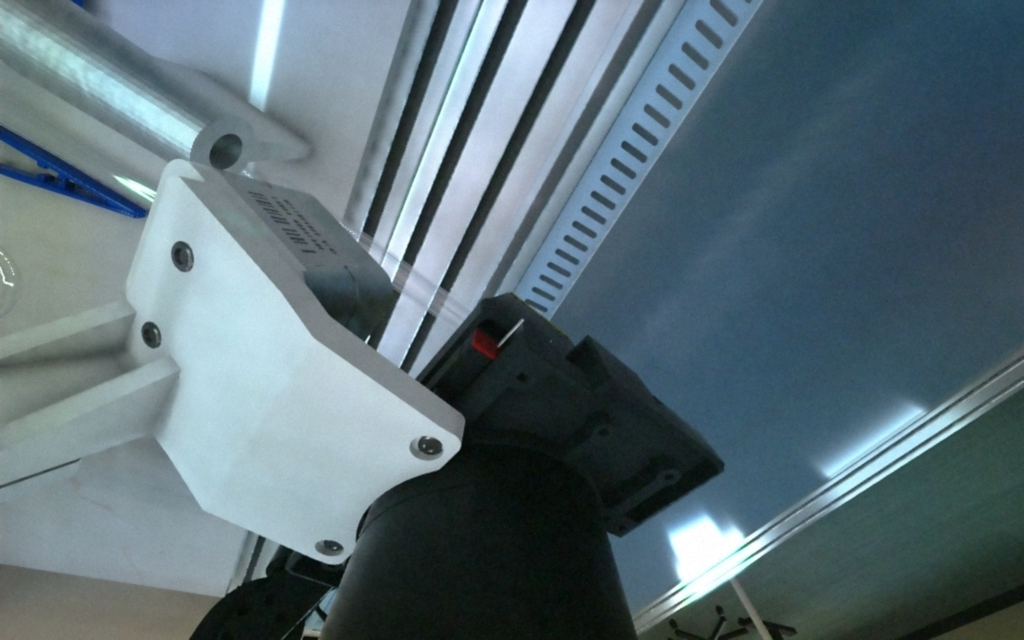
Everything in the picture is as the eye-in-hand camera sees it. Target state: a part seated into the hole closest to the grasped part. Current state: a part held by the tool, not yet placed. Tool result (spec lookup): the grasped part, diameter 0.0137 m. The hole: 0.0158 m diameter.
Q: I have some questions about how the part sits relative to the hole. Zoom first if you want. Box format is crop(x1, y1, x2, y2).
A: crop(180, 100, 330, 250)
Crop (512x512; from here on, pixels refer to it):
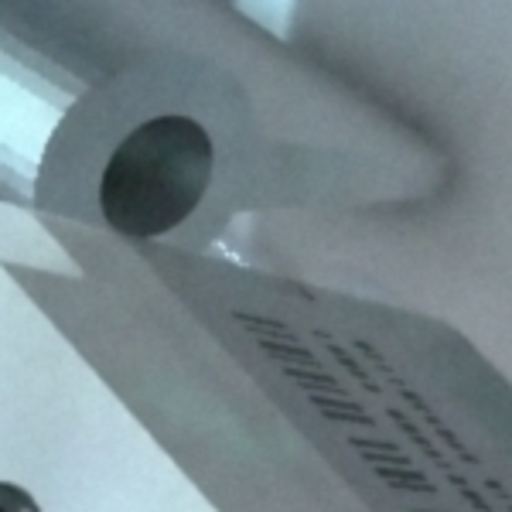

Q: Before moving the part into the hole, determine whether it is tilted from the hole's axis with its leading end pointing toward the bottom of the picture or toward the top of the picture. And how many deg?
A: 3.3° up

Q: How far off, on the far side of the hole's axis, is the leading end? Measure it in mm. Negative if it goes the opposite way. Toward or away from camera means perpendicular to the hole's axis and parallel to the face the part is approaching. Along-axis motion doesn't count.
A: -2.2

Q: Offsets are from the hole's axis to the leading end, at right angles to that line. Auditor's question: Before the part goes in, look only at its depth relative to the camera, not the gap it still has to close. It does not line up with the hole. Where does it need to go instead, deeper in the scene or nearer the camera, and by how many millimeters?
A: Deeper in the scene, 2.2 mm

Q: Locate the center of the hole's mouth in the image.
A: (159, 178)

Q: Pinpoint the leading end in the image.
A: (321, 301)

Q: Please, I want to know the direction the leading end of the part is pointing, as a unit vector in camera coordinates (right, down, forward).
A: [-0.76, -0.56, -0.31]

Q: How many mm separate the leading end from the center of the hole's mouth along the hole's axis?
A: 20.4 mm

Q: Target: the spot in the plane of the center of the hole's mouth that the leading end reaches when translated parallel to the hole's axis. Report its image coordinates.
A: (137, 185)
